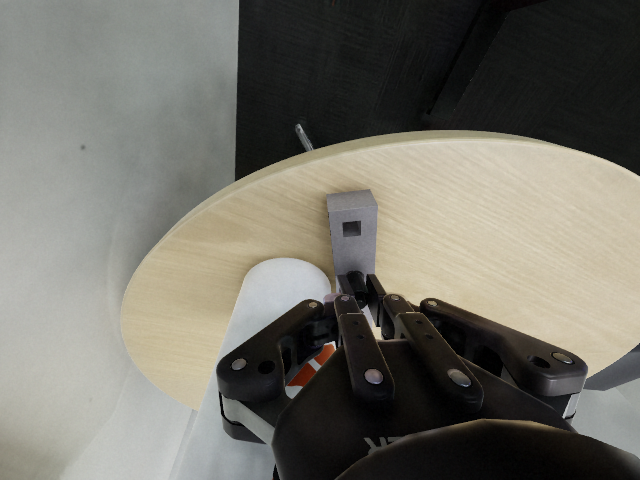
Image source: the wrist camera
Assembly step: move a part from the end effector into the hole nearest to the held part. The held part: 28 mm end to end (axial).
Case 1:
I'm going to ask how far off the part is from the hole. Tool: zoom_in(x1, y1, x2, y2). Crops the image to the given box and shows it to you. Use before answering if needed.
zoom_in(310, 240, 410, 340)
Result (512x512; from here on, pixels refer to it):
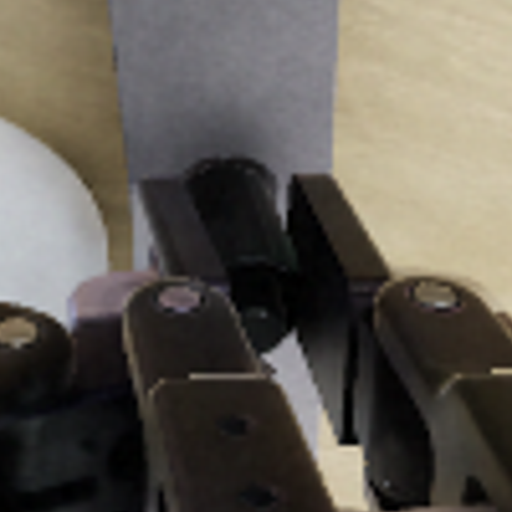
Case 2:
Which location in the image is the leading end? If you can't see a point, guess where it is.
(222, 202)
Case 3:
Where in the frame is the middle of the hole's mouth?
(223, 195)
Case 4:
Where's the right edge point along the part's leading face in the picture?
(271, 193)
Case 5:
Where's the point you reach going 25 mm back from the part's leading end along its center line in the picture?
(248, 319)
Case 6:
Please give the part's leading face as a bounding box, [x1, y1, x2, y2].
[173, 163, 271, 240]
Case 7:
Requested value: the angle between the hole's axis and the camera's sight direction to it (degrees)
48°
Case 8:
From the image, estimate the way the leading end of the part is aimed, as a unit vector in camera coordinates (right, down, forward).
[-0.02, -0.50, 0.87]
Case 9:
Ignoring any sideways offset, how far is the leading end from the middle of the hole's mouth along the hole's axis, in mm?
5 mm
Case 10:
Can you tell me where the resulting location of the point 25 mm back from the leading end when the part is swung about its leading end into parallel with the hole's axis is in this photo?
(247, 334)
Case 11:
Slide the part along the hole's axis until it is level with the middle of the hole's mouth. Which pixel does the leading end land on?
(217, 179)
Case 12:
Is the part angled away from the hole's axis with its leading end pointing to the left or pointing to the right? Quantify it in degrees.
left, 1°
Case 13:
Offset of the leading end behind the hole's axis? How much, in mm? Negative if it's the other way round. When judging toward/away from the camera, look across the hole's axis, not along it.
-4
